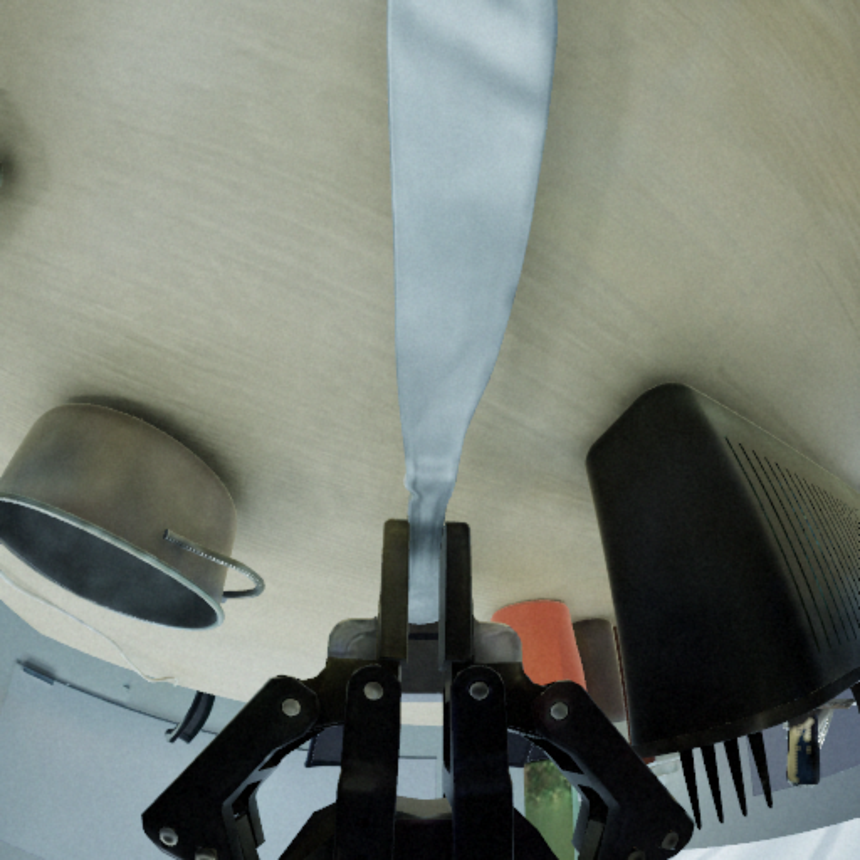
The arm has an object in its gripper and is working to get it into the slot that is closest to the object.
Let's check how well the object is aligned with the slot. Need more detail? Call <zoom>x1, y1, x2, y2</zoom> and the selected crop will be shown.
<zoom>350, 510, 520, 680</zoom>
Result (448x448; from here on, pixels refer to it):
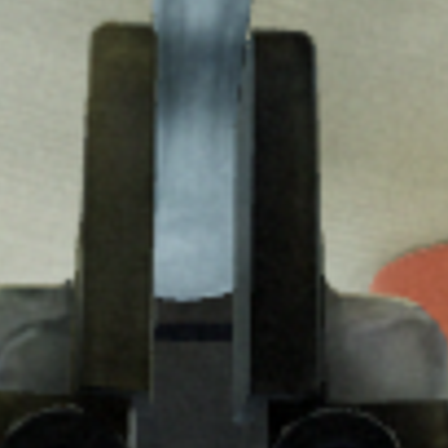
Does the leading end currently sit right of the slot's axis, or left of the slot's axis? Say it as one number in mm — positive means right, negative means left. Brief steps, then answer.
Leading end at (181, 293), slot at (202, 332)
Gap along the axis ≈ 22.1 mm
Pushed straight in, it lands at (174, 327)
Its miss has a component of 28.2 px left
Scale that way ≈ 5.41 px/mm
Offset = 28.2 / 5.41 = 5.2 mm
Final answer: -5.2
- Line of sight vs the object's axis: 17°
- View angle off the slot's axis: 16°
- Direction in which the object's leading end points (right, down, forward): [-0.05, 0.67, 0.74]
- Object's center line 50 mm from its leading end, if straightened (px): (204, 180)
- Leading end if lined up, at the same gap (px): (212, 298)
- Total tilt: 2°
